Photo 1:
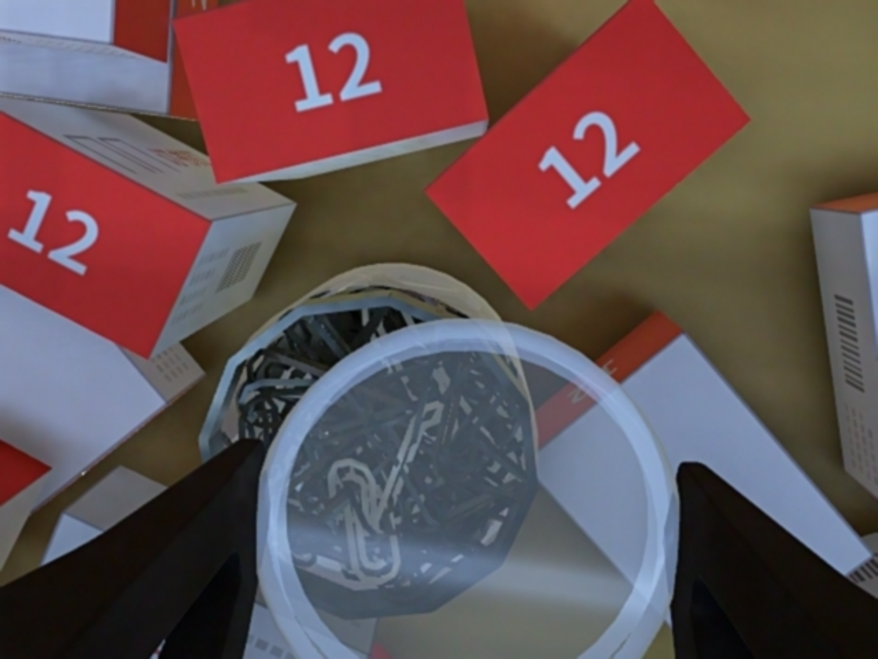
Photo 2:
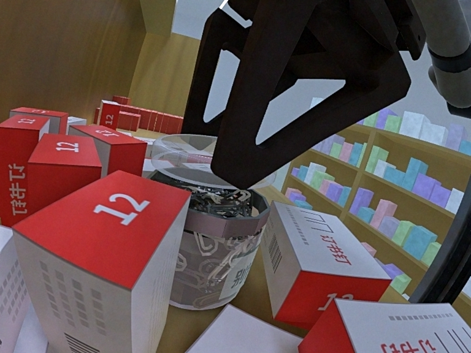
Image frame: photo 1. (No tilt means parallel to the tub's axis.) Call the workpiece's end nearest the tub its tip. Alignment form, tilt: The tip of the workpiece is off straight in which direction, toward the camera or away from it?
The tip is off straight by 6° away from the camera.
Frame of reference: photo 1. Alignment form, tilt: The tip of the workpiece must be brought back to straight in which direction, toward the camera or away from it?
The tip must be brought back 6° toward the camera.
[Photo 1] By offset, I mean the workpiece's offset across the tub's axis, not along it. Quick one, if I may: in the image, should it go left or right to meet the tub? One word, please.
left
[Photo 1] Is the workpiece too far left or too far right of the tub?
right
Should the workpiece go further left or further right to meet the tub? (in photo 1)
left
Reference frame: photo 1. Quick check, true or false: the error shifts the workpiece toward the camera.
False
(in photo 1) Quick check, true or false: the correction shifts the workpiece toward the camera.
True
